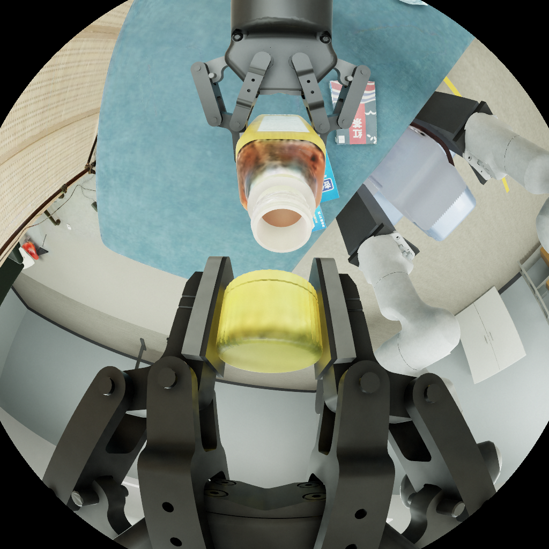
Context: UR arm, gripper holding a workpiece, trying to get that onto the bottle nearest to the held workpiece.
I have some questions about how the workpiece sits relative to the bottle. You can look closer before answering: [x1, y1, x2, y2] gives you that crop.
[160, 140, 410, 390]
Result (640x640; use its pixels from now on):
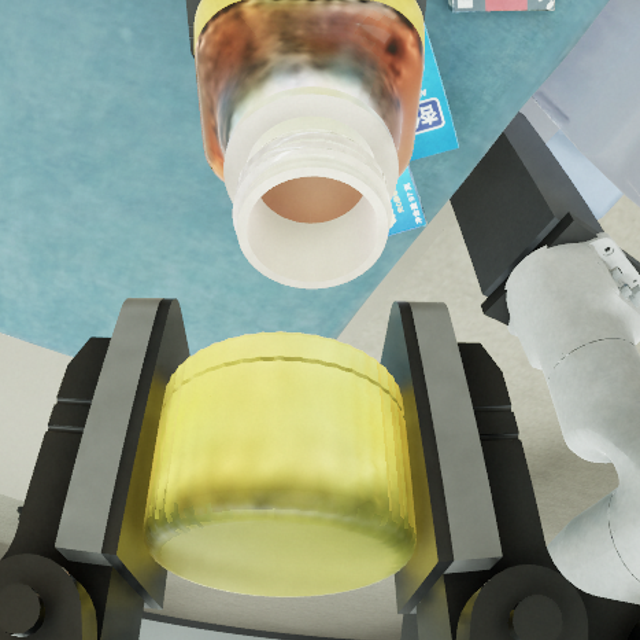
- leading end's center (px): (283, 408)
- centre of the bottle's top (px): (312, 233)
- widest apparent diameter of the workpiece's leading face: 236 px
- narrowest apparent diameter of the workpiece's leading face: 137 px
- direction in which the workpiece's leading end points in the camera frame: [0.01, -0.75, 0.66]
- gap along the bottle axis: 31 mm
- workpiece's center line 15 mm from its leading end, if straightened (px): (279, 514)
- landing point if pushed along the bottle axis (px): (288, 256)
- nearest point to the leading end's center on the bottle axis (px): (315, 385)

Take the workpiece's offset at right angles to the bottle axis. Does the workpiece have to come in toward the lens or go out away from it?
in
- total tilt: 1°
